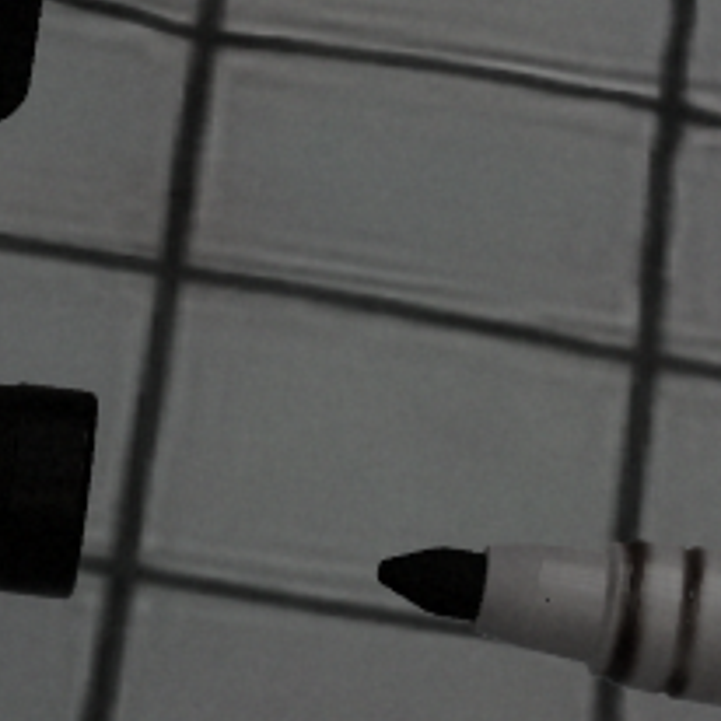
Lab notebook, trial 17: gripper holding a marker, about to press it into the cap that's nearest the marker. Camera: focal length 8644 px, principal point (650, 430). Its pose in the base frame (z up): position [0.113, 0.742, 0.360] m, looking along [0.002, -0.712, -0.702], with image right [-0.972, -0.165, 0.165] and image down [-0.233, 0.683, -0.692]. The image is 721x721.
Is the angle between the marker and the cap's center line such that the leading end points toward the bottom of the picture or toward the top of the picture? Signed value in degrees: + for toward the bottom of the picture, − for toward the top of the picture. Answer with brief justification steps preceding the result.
Leading end at (378, 570)
20 mm back along its center line: (630, 613)
If it were straight, that would be at (634, 601)
The difference has a component of 11.8 px toward the bottom of the picture
At about 12.91 px/mm, that's 11.8 / 12.91 = 0.9 mm
Its tail end leans asin(0.9 / 20) = 3° that way, so its leading end points toward the top of the picture
=> -3

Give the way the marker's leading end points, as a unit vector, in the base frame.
[0.99, 0.15, 0.06]

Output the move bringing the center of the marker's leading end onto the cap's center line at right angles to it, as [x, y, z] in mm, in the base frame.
[0.1, -0.1, 4.0]

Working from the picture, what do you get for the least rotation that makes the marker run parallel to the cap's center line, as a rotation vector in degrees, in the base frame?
[-1, 4, -1]

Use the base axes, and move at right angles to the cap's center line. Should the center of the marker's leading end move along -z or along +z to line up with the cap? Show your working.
Move toward the bottom of the picture ≈ -2.8 mm, along [-0.11, 0.71, -0.69]
Move to the far side ≈ -2.8 mm, along [0.09, -0.69, -0.72]
z: -2.8 × -0.69 + -2.8 × -0.72 = 3.9 mm
=> +z

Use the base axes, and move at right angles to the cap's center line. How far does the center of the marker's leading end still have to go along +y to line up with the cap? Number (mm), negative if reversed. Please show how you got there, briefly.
Move toward the bottom of the picture ≈ -2.8 mm, along [-0.11, 0.71, -0.69]
Move to the far side ≈ -2.8 mm, along [0.09, -0.69, -0.72]
y: -2.8 × 0.71 + -2.8 × -0.69 = -0.1 mm
=> -0.1

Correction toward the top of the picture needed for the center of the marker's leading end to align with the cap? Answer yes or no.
Yes
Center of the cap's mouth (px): (86, 496)
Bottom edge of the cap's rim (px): (75, 580)
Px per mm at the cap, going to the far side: 0.4
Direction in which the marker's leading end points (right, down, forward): [-0.97, -0.17, -0.15]
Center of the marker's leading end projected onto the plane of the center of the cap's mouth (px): (80, 533)
